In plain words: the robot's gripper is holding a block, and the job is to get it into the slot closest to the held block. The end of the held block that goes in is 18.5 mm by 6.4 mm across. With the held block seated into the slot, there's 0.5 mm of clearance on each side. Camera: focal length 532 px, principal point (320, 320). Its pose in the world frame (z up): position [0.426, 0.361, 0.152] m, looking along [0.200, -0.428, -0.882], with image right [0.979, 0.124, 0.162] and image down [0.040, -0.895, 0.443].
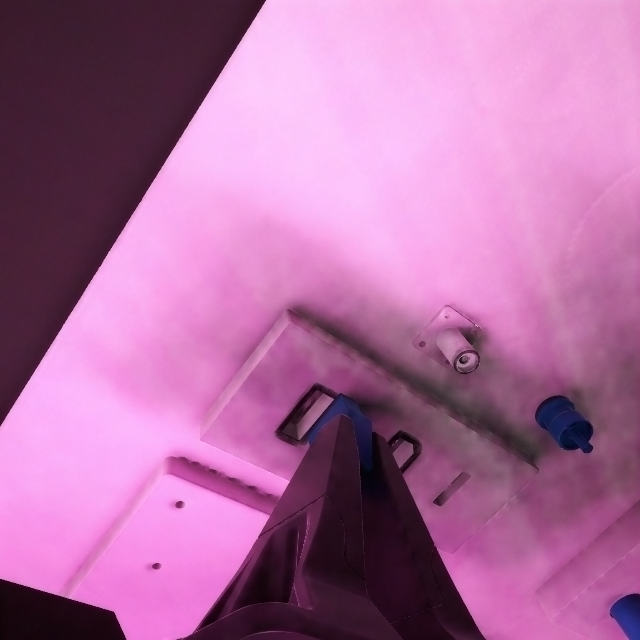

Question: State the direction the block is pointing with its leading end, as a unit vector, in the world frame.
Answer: [-0.01, -0.02, -1.00]
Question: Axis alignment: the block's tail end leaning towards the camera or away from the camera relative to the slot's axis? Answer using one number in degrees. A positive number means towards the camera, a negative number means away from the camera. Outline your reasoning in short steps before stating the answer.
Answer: Leading end at (331, 418)
10 mm back along its center line: (337, 437)
If it were straight, that would be at (337, 438)
The difference has a component of 0.5 px towards the camera
At about 2.57 px/mm, that's 0.5 / 2.57 = 0.2 mm
Its tail end leans asin(0.2 / 10) = 1° that way, so its leading end points away from the camera
So: +1
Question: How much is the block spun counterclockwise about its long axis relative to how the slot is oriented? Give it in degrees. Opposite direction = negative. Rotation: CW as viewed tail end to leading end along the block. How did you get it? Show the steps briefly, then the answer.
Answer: Across its leading end, its midline runs from (314, 438) to (348, 396)
Matched to the slot, that would run from (314, 438) to (348, 397)
So it's rolled about 1° counterclockwise
So: +1
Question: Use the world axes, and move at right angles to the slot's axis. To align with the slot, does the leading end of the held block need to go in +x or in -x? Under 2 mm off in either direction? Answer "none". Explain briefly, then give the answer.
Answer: Move right ≈ -7.1 mm, along [0.94, 0.33, 0.00]
Move away from the camera ≈ -2.2 mm, along [0.33, -0.94, 0.00]
x: -7.1 × 0.94 + -2.2 × 0.33 = -7.4 mm
So: -x
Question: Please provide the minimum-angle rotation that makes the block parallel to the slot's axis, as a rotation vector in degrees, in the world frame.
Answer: [1, 0, 0]
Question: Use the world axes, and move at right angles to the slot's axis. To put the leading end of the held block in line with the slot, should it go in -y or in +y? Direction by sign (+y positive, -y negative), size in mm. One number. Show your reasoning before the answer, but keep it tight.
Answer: Move right ≈ -7.1 mm, along [0.94, 0.33, 0.00]
Move away from the camera ≈ -2.2 mm, along [0.33, -0.94, 0.00]
y: -7.1 × 0.33 + -2.2 × -0.94 = -0.3 mm
So: -0.3
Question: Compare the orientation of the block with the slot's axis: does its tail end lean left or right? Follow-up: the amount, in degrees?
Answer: right, 1°
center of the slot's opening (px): (307, 416)
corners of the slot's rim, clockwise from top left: (316, 389), (335, 399), (299, 442), (280, 433)
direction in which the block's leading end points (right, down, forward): [-0.17, -0.42, 0.89]
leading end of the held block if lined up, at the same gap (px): (308, 418)
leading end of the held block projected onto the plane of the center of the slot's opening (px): (330, 415)
